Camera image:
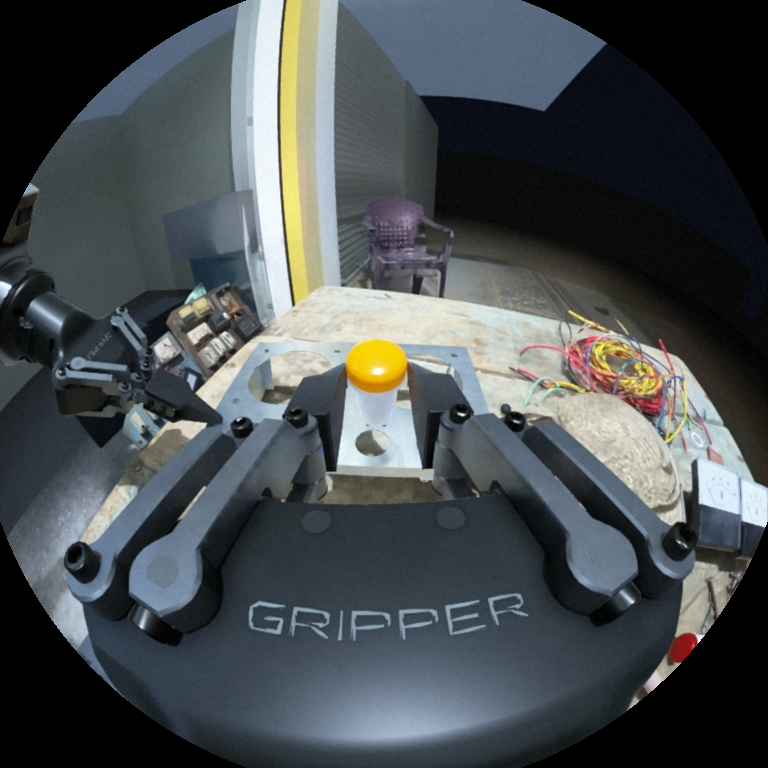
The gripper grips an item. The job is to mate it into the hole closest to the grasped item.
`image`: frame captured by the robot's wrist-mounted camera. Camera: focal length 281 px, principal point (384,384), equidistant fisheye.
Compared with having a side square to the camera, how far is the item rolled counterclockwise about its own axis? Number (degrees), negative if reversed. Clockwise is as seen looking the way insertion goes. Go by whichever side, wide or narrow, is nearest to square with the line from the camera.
-2
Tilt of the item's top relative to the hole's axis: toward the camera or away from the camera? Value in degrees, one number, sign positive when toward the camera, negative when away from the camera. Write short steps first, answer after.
Leading end at (376,419)
50 mm back along its center line: (376,355)
If it were straight, that would be at (375,343)
The difference has a component of 9.9 px toward the camera
At about 1.22 px/mm, that's 9.9 / 1.22 = 8.1 mm
Its top leans asin(8.1 / 50) = 9° that way, so its leading end points away from the camera
Answer: 9
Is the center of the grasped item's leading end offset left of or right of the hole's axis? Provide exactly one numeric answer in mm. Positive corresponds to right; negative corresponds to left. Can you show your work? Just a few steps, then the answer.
Leading end at (376,419), hole at (372,442)
Gap along the axis ≈ 20.2 mm
Pushed straight in, it lands at (376,442)
Its miss has a component of 4.1 px right
Scale that way ≈ 1.62 px/mm
Offset = 4.1 / 1.62 = 2.5 mm
Answer: 2.5
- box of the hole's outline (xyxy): [355, 429, 389, 456]
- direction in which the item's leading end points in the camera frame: [-0.02, 0.66, 0.76]
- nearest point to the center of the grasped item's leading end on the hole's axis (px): (371,420)
